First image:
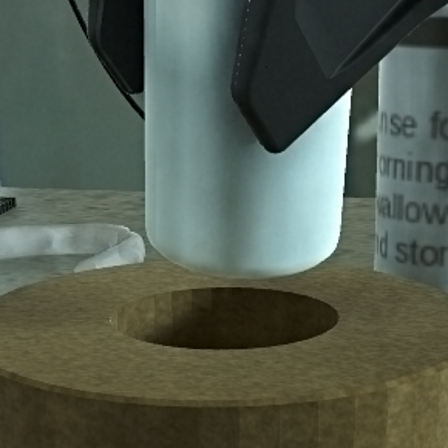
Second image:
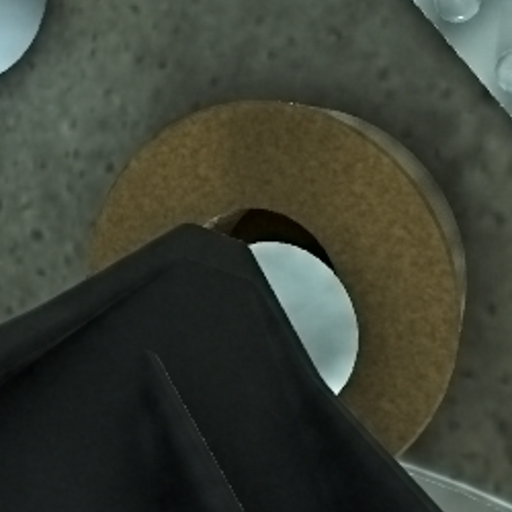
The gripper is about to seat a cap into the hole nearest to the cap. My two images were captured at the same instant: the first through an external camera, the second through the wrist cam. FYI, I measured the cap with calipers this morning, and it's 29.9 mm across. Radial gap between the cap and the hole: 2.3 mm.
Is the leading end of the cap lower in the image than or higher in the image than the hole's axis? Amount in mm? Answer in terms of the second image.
Lower, 2.0 mm
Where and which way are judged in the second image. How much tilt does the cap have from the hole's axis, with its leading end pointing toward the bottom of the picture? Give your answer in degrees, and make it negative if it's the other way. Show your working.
Leading end at (284, 321)
10 mm back along its center line: (258, 338)
If it were straight, that would be at (267, 336)
The difference has a component of 3.7 px toward the bottom of the picture
At about 6.0 px/mm, that's 3.7 / 6.0 = 0.6 mm
Its tail end leans asin(0.6 / 10) = 3° that way, so its leading end points toward the top of the picture
=> -3
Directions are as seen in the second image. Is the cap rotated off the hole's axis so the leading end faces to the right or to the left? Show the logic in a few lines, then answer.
Leading end at (284, 321)
10 mm back along its center line: (258, 338)
If it were straight, that would be at (267, 336)
The difference has a component of 10.2 px to the left
At about 5.68 px/mm, that's 10.2 / 5.68 = 1.8 mm
Its tail end leans asin(1.8 / 10) = 10° that way, so its leading end points to the right
=> Right
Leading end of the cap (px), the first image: (242, 243)
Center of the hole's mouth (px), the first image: (225, 315)
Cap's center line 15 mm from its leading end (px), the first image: (246, 150)
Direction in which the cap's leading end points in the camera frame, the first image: [-0.07, 0.86, 0.51]
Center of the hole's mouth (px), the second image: (254, 295)
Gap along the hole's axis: 9.3 mm
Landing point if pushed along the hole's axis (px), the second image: (297, 309)
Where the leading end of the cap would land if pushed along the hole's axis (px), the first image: (243, 301)
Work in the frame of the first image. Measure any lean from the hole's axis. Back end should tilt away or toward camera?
away
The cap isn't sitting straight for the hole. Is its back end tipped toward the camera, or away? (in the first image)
Toward
